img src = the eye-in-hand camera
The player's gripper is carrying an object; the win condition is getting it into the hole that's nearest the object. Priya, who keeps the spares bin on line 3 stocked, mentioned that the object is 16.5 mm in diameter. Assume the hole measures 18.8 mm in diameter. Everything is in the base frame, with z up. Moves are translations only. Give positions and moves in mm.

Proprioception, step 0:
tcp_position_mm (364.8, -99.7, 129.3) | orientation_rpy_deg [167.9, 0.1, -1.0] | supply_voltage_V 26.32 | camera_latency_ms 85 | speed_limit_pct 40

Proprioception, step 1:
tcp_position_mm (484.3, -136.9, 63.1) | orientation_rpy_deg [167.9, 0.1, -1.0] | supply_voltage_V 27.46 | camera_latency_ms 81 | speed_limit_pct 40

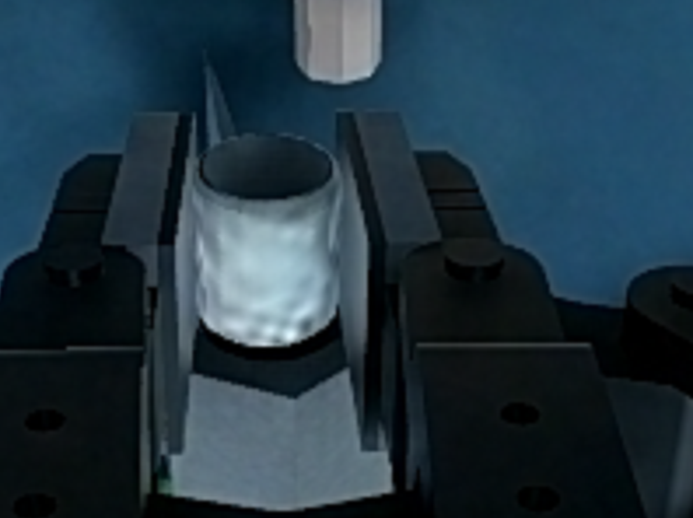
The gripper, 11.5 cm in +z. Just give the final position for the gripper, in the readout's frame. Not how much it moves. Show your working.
Now at (484.3, -136.9, 63.1)
Move by (0.0, 0.0, 115.0)
x: 484.3 + 0.0 = 484.3
y: -136.9 + 0.0 = -136.9
z: 63.1 + 115.0 = 178.1
Final answer: (484.3, -136.9, 178.1)

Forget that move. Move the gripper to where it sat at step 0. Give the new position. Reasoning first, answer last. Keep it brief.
Now at (484.3, -136.9, 63.1)
Move by (-119.5, 37.2, 66.2)
x: 484.3 - 119.5 = 364.8
y: -136.9 + 37.2 = -99.7
z: 63.1 + 66.2 = 129.3
Final answer: (364.8, -99.7, 129.3)
